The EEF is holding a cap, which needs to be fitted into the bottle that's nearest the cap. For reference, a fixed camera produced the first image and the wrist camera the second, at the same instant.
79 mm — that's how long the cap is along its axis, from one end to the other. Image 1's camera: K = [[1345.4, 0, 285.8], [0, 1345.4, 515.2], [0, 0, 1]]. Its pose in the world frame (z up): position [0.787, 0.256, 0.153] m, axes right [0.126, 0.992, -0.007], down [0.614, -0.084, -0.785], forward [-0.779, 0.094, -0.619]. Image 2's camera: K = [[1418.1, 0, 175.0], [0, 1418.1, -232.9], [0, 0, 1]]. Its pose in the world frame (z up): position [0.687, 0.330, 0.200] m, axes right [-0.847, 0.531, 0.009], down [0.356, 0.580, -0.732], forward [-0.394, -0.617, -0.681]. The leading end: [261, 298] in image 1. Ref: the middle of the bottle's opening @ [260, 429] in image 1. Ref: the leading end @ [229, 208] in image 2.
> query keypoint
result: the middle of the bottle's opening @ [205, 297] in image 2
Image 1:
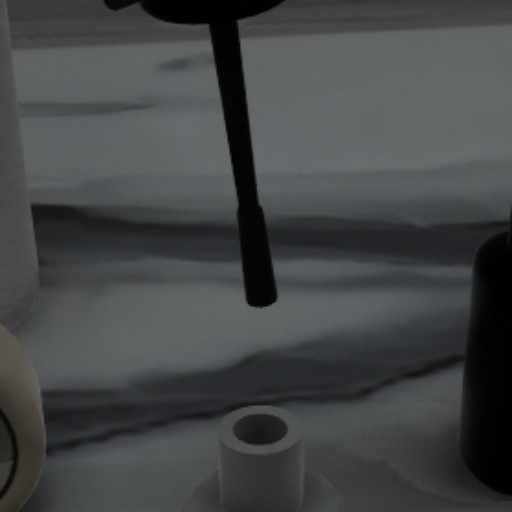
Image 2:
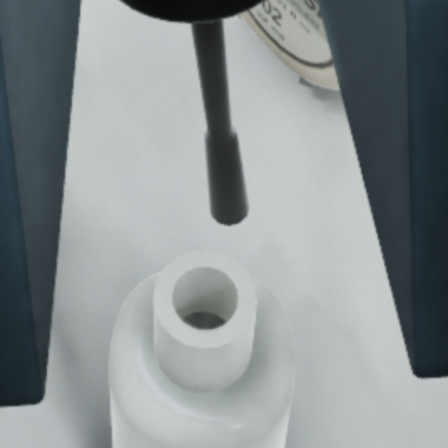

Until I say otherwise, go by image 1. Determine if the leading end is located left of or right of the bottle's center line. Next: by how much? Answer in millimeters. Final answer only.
Right, 1 mm
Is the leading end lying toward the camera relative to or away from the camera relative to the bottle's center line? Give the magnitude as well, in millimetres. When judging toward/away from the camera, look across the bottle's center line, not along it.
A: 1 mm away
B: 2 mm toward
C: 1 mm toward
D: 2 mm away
D
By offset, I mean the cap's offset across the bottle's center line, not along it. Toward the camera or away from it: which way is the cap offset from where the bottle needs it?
Away
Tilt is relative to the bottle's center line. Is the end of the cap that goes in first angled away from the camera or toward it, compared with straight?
away
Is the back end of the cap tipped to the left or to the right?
left
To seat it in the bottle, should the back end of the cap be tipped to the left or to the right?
right
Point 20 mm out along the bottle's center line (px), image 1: [257, 292]
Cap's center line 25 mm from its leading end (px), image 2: [209, 45]
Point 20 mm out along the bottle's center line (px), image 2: [209, 200]
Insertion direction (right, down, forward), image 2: [-0.01, 0.73, 0.68]
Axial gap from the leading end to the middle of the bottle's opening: 18 mm
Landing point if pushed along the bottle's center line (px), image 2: [223, 294]
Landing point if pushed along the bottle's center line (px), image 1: [264, 420]
